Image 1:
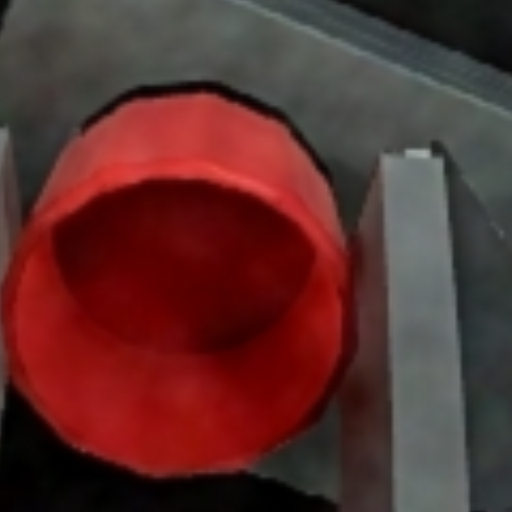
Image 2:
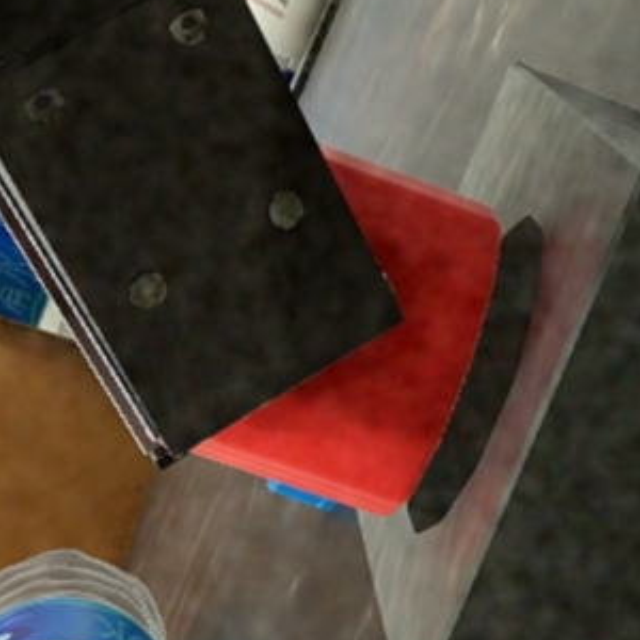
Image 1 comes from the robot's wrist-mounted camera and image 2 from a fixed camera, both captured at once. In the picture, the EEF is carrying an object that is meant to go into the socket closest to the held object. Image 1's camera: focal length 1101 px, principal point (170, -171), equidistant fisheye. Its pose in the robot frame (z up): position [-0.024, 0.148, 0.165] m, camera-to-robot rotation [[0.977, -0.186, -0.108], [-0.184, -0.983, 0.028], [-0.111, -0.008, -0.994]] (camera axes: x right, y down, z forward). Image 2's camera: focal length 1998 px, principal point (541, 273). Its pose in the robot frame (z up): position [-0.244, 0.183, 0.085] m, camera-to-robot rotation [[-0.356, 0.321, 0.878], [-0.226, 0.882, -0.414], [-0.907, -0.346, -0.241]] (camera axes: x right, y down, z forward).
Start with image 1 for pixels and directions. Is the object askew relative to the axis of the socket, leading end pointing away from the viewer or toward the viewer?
away

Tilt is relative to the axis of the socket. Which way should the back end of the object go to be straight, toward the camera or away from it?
Away from the camera, by 2°.
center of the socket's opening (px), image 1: (188, 223)
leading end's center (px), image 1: (186, 231)
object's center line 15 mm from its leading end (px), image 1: (183, 277)
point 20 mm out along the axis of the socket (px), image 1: (170, 285)
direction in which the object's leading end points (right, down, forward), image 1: [0.04, 0.02, 1.00]
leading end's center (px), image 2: (446, 363)
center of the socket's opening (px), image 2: (472, 372)
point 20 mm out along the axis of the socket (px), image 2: (302, 311)
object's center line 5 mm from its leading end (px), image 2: (403, 349)
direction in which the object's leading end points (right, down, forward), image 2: [0.93, 0.32, 0.17]
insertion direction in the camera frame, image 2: [0.91, 0.35, 0.24]
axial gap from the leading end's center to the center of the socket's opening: 3.1 mm
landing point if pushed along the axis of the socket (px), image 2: (472, 372)
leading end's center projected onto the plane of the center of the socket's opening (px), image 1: (189, 223)

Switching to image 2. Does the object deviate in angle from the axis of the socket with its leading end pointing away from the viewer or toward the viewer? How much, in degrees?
4° toward
